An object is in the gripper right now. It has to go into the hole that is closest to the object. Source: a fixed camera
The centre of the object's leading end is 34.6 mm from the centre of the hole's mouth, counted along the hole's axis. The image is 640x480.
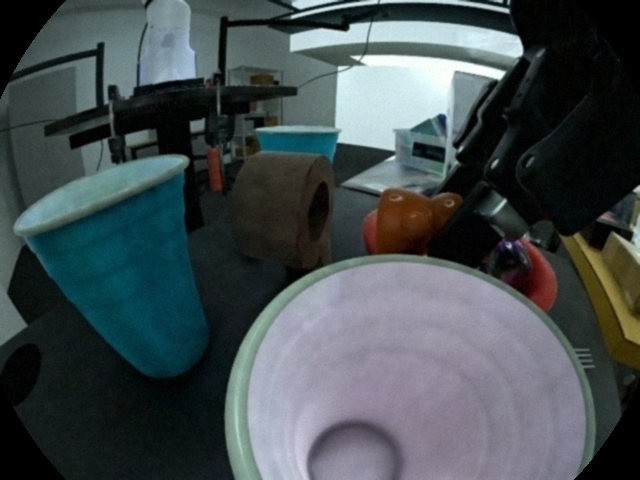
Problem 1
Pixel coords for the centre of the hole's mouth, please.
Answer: [319, 212]
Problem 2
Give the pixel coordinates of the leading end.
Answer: [377, 223]
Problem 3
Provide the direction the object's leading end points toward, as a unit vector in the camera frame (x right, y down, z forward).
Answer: [-0.94, -0.07, 0.33]
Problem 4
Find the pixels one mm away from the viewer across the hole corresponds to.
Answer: 0.5
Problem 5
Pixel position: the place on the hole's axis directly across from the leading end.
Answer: [378, 222]
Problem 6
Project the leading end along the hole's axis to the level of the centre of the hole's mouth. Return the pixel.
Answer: [310, 212]
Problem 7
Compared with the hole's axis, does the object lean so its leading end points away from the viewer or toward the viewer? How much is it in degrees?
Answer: 4° away
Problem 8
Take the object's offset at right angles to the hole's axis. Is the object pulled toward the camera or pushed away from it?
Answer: pulled
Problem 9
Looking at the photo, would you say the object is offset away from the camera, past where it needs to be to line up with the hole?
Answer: No
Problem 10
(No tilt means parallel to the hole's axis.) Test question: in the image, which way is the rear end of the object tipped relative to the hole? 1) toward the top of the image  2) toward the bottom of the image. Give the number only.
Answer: 1
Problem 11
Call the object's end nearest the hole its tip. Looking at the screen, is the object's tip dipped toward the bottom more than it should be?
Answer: Yes
